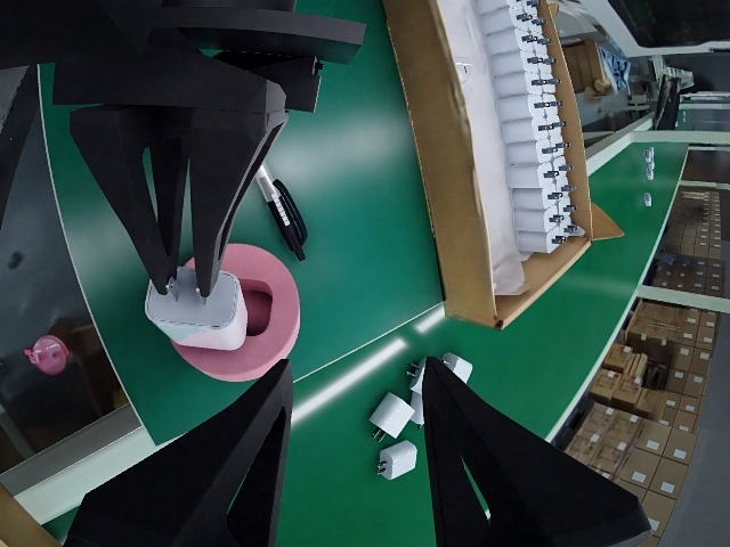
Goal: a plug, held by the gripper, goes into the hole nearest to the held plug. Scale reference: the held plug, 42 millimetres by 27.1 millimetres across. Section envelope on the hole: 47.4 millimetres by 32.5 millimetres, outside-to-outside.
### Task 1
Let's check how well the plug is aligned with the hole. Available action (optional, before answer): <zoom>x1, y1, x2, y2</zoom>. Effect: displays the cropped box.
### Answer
<zoom>90, 170, 320, 400</zoom>
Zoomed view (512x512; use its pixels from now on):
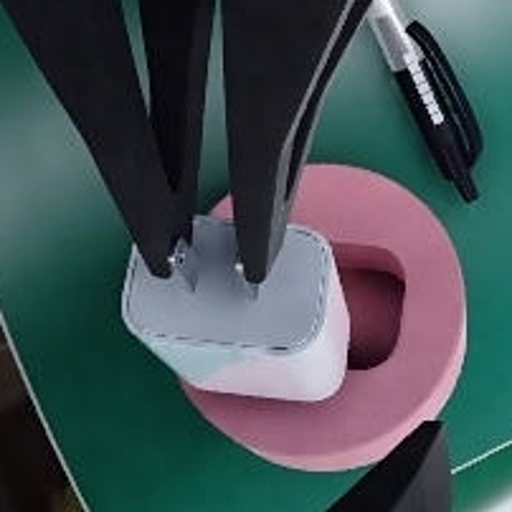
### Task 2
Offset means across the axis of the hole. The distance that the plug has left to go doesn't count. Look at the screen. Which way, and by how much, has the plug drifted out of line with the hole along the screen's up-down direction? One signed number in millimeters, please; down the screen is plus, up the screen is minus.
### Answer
+12.5 mm
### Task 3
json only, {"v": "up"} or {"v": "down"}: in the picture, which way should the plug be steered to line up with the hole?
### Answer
{"v": "up"}
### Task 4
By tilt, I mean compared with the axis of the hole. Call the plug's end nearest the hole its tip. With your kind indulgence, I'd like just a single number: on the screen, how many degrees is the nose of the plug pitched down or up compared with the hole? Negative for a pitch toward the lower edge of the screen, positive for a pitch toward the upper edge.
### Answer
+2°
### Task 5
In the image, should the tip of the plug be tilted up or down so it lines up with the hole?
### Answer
down
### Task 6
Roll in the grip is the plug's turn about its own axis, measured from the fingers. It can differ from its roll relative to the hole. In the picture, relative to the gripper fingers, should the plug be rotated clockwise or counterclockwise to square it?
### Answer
It should be rotated clockwise.
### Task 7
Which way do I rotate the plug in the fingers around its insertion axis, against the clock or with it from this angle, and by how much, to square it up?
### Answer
With the clock, 3°
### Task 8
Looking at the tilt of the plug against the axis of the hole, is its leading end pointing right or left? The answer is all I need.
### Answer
Left
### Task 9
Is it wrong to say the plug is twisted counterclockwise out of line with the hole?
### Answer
No
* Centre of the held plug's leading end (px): [263, 341]
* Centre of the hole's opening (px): [309, 300]
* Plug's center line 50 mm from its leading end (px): [215, 268]
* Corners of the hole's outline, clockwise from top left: [233, 232], [410, 249], [394, 374], [208, 352]
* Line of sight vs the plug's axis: 19°
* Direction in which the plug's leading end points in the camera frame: [-0.21, 0.39, 0.89]
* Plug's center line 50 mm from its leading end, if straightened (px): [199, 259]
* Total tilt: 4°
